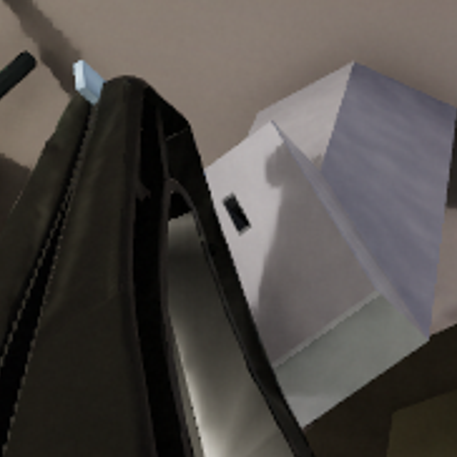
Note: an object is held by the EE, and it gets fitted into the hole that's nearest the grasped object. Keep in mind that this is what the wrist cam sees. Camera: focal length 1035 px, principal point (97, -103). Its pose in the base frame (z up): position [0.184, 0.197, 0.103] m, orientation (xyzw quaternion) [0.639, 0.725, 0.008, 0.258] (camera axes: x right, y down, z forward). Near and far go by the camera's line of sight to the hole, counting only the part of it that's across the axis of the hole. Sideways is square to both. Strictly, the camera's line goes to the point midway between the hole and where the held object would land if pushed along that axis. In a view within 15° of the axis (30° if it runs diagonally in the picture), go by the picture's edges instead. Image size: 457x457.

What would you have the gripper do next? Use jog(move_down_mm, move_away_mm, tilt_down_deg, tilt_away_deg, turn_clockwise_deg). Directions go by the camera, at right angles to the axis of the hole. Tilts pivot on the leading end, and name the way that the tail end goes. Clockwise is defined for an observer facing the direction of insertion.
jog(-0.4, 0.3, 0, 0, -12)

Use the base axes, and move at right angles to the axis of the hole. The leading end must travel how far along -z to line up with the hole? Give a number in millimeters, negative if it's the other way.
0

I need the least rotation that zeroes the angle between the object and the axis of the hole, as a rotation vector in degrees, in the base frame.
[0, 0, 0]

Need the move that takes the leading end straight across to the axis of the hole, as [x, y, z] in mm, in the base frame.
[-0.2, -0.1, -0.4]

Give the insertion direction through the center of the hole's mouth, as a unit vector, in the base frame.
[0.75, 0.43, -0.50]
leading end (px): (205, 189)
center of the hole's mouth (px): (236, 213)
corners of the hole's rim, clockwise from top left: (223, 202), (233, 195), (249, 224), (238, 232)
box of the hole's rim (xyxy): [223, 195, 249, 232]
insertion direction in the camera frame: [0.54, 0.60, 0.58]
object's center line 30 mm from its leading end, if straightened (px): (84, 79)
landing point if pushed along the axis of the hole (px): (236, 216)
